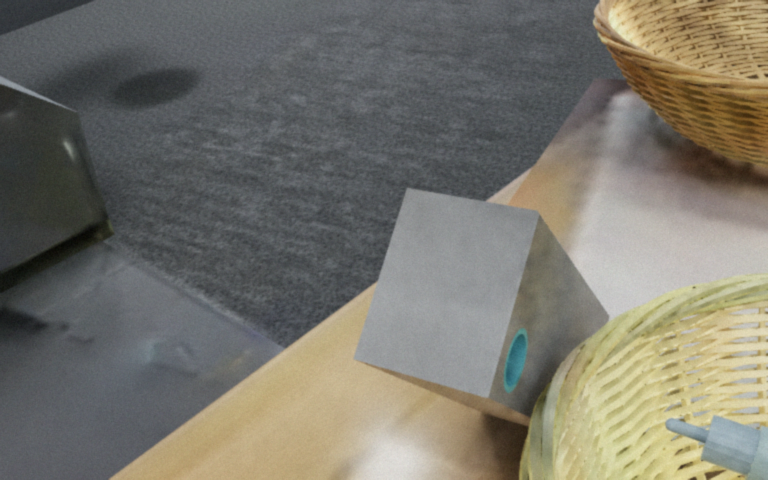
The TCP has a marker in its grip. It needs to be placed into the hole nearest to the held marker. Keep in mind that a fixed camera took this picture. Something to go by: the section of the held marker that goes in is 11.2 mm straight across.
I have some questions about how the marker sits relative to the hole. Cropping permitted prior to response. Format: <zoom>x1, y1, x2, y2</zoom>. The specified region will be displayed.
<zoom>328, 40, 768, 480</zoom>
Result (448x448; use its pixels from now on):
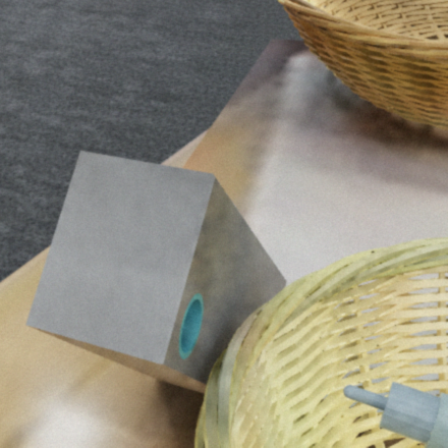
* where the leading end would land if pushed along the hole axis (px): [182, 344]
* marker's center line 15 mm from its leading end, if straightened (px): [424, 411]
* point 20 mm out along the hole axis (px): [281, 350]
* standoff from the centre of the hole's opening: 33.8 mm
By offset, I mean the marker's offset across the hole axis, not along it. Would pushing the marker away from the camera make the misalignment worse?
No
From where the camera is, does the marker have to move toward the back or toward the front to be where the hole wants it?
back
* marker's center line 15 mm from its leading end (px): [423, 417]
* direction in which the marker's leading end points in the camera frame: [-0.88, -0.27, 0.38]
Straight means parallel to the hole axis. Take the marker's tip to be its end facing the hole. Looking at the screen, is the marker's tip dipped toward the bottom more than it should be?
No
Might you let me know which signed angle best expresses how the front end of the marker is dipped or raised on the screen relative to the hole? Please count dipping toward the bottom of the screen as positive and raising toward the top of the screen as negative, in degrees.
-4°
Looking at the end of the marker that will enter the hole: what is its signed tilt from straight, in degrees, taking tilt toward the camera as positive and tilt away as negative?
5°
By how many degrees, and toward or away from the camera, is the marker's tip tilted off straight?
5 degrees, toward the camera.
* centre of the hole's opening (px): [191, 326]
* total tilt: 6°
